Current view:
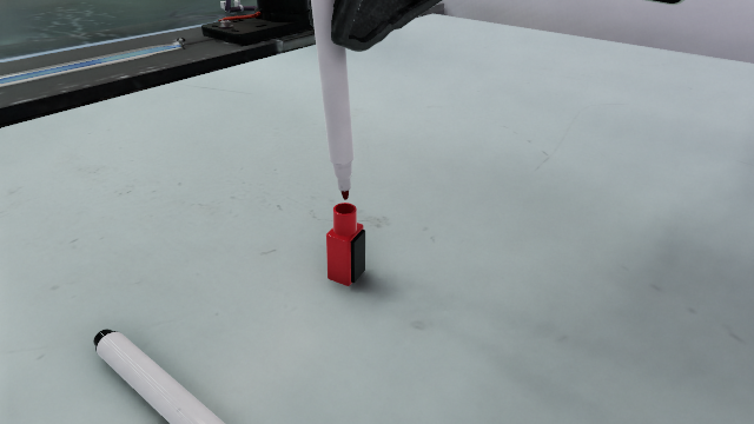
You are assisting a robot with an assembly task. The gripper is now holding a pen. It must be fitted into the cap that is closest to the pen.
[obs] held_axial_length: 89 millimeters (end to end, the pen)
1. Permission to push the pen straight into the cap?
Not yet. Swing the pen's upper end 4 deg right and 3 deg away from the camera, pivoting on its leading end. Shift the pen 2.9 mm towards the camera. Then guide it straight in.
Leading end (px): (345,198)
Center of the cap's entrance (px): (344,208)
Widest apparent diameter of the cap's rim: 19 px
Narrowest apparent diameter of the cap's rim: 10 px
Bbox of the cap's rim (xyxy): [335, 203, 354, 213]
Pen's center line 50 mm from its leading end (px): (333,74)
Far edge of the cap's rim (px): (344,203)
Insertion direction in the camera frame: [-0.03, 0.84, 0.55]
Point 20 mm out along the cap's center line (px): (344,162)
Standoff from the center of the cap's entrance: 2.7 mm
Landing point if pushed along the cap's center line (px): (345,204)
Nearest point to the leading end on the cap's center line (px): (344,202)
